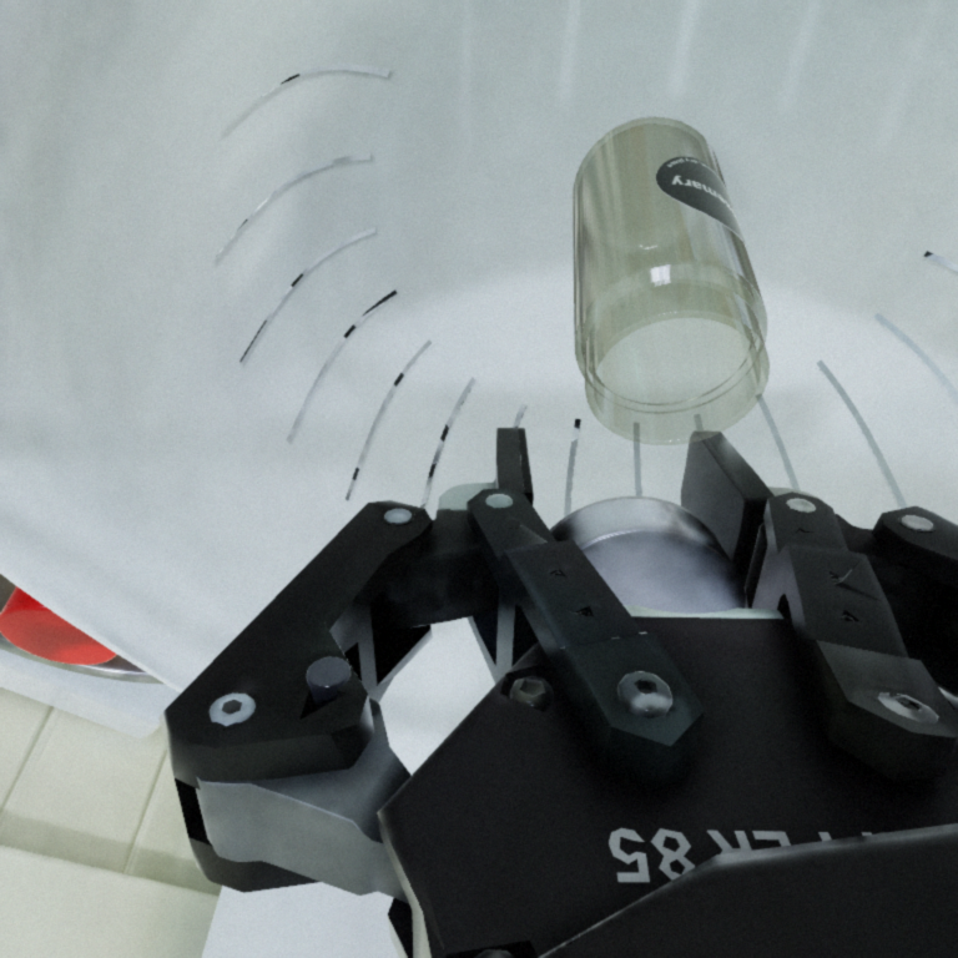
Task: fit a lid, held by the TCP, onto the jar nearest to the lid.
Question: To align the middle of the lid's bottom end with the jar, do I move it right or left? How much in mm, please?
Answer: right, 15.2 mm

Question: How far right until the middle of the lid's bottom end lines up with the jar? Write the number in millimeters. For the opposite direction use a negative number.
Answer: +15.2

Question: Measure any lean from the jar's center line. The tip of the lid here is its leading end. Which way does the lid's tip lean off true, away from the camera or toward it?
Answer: Away

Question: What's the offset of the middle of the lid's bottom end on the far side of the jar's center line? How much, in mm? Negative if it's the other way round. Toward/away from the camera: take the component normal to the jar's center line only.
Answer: +26.3

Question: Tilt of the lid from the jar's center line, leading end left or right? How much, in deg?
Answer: left, 11°

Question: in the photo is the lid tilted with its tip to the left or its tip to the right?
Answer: left

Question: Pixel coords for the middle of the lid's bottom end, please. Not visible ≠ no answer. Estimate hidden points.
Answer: [623, 586]

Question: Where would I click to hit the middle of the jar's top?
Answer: [675, 385]

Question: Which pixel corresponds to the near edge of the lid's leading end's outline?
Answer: [602, 498]

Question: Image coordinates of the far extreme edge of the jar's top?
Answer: [678, 446]

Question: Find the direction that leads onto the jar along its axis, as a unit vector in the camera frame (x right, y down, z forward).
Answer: [0.09, -0.76, 0.64]

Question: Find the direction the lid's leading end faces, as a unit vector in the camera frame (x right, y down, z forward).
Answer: [-0.01, -0.41, 0.91]

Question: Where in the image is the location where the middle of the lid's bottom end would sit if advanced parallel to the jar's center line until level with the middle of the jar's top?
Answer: [616, 471]

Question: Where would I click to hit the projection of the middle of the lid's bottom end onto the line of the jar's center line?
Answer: [693, 507]
